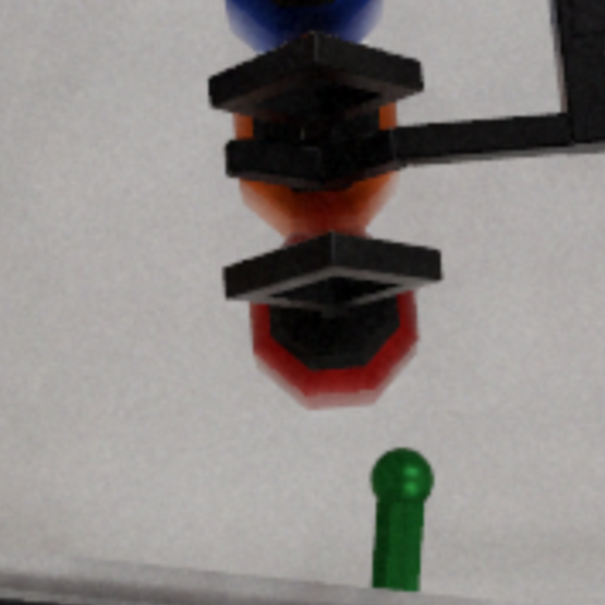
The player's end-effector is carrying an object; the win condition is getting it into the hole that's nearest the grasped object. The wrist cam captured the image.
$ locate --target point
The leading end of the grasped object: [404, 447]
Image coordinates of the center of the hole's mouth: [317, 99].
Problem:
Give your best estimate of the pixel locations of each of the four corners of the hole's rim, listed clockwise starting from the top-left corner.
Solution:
[249, 105], [317, 77], [384, 94], [317, 120]
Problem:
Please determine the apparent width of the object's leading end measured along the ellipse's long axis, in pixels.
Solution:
58 px
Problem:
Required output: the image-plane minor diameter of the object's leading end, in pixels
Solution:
3 px
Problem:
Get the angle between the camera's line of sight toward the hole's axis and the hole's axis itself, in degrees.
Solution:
72°
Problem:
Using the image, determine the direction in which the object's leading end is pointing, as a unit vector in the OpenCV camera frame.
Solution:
[0.07, -1.00, 0.00]
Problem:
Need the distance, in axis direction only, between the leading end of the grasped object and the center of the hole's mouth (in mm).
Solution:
32 mm
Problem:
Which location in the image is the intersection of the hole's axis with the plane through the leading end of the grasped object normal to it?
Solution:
[349, 456]
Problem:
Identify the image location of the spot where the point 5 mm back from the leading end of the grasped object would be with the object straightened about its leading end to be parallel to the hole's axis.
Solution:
[409, 507]
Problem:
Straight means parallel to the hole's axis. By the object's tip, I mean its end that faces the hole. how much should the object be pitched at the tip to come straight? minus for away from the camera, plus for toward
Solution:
-10°
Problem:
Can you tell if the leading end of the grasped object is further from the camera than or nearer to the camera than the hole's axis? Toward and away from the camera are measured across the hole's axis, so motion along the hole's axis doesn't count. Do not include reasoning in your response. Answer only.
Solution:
Nearer
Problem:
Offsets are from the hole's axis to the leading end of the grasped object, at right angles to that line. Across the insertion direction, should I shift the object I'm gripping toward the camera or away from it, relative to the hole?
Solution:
I should shift it away from the camera.
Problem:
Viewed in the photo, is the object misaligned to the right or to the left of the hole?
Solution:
Right
